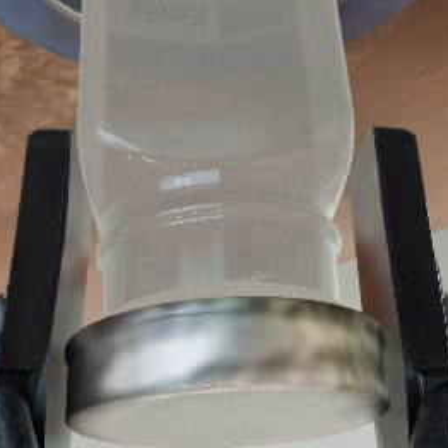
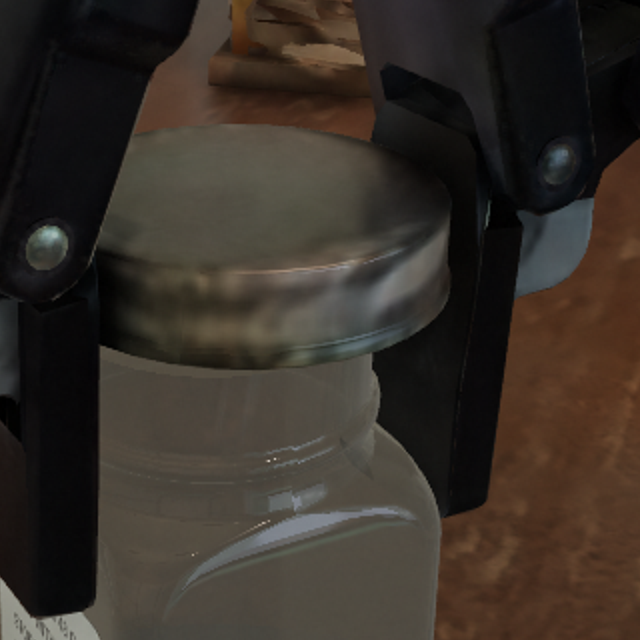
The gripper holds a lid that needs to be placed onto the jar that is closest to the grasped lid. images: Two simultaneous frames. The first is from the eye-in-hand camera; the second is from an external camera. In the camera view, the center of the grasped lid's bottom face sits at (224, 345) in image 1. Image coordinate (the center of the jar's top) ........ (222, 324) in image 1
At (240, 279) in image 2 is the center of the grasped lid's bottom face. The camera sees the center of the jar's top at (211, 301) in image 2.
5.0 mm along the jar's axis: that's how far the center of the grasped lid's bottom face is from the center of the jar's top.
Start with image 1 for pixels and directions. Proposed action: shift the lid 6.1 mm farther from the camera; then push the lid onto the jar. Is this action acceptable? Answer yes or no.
Yes. It's already straight, so go ahead.
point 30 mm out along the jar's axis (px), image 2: (214, 43)
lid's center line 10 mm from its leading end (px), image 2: (242, 194)
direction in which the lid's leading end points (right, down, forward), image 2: [0.01, 0.90, 0.44]
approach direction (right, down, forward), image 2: [0.02, 0.90, 0.44]
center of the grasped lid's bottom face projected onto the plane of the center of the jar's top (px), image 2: (239, 321)
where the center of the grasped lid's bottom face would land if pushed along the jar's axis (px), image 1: (222, 312)
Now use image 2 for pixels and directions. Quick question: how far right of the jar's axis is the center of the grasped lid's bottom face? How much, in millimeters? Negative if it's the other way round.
3.1
